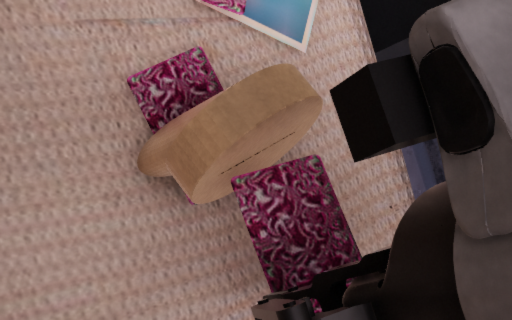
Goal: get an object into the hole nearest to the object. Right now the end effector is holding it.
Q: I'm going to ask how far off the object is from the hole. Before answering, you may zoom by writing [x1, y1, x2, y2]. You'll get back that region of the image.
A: [190, 70, 440, 320]
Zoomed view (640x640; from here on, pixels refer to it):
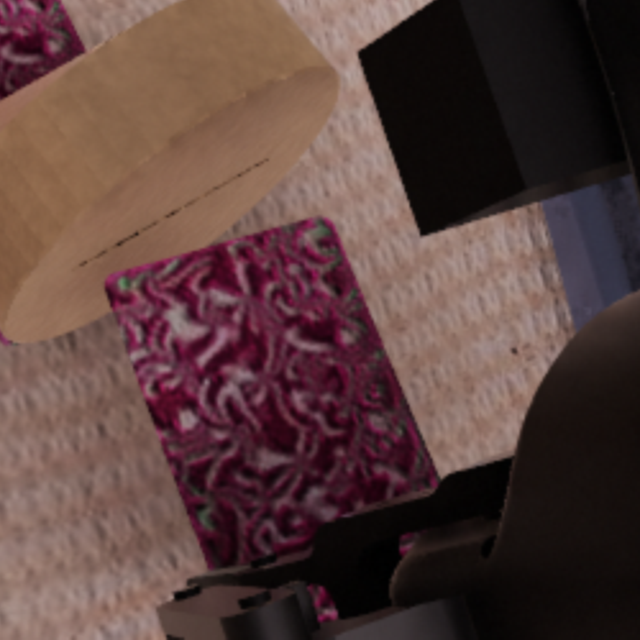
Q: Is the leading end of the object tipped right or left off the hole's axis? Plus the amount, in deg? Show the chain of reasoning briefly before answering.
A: Leading end at (217, 244)
50 mm back along its center line: (305, 462)
If it were straight, that would be at (364, 428)
The difference has a component of 67.4 px left
At about 4.82 px/mm, that's 67.4 / 4.82 = 14.0 mm
Its tail end leans asin(14.0 / 50) = 16° that way, so its leading end points right
Answer: right, 16°
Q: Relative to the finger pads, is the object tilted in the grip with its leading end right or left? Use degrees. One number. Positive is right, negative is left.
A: 0
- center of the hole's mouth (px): (176, 211)
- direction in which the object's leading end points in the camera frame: [-0.36, -0.91, 0.23]
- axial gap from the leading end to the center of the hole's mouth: 12.3 mm
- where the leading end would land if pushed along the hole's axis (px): (183, 200)
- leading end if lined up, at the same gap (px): (210, 254)
